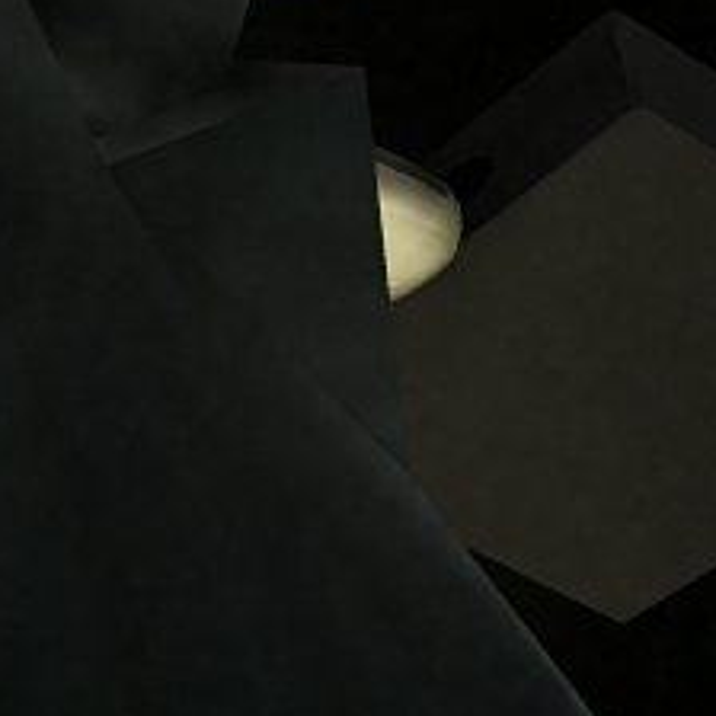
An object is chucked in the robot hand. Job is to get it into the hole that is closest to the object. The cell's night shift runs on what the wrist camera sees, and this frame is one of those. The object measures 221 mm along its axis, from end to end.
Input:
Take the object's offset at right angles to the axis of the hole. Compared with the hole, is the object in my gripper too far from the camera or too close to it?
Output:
It's too close to the camera.
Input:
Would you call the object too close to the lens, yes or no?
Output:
Yes
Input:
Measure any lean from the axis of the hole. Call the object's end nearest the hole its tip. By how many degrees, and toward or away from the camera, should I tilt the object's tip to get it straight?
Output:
6 degrees, toward the camera.
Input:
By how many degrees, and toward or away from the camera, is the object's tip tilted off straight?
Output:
6 degrees, away from the camera.
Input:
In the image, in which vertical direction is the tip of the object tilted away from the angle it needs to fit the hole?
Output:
Up
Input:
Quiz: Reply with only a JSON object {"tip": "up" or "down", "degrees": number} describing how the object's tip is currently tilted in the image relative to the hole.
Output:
{"tip": "up", "degrees": 3}
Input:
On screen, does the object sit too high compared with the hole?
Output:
No
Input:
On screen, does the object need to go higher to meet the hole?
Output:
Yes
